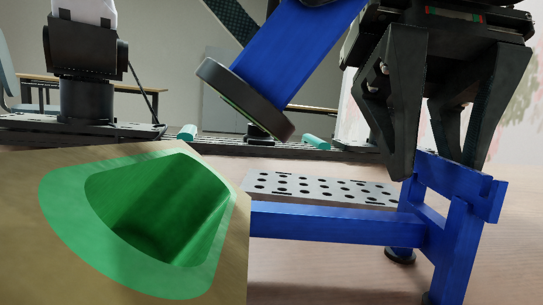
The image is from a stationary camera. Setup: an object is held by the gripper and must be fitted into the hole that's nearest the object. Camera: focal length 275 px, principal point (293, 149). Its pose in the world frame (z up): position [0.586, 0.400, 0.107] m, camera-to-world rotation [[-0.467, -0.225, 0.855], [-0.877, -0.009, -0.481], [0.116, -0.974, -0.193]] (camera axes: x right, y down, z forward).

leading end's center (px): (241, 113)
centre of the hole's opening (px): (188, 188)
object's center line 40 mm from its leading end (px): (325, 7)
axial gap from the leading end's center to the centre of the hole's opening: 26 mm
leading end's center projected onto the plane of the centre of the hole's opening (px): (181, 180)
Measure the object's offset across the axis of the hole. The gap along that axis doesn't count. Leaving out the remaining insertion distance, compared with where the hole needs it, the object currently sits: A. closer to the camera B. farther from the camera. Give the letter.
B
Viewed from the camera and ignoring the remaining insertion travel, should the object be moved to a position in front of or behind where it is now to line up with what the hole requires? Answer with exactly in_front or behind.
in_front
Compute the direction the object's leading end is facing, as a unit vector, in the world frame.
[0.09, 0.54, -0.84]
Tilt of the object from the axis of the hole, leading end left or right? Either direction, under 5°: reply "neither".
neither
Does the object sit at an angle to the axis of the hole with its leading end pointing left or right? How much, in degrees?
right, 4°
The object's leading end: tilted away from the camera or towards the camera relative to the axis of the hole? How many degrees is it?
away, 1°
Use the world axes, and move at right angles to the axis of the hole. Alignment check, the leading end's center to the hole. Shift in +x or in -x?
-x
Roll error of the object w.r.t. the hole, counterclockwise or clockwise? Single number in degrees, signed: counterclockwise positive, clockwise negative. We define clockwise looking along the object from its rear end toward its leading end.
4
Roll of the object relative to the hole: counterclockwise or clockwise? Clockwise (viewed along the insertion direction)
counterclockwise
